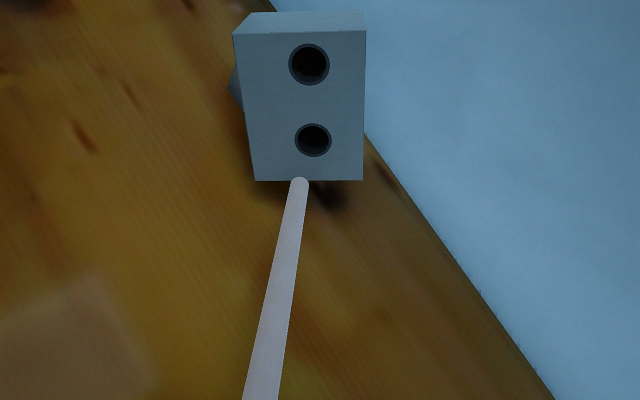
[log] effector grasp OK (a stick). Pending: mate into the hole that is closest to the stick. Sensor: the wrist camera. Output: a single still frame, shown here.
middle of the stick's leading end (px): (299, 184)
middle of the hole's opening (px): (313, 140)
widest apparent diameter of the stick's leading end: 18 px
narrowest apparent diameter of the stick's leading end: 16 px
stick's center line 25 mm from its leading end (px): (293, 220)
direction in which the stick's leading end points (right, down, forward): [0.05, -0.53, 0.85]
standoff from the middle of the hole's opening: 20.1 mm
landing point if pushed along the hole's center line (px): (304, 158)
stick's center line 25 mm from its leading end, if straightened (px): (292, 224)

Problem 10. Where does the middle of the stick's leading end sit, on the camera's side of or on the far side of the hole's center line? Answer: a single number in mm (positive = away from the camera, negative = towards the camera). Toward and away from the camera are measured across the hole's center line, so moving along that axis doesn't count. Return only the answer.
9.4

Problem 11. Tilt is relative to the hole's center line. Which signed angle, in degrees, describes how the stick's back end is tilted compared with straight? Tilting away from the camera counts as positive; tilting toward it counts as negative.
-4°

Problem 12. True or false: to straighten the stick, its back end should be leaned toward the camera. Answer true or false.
false
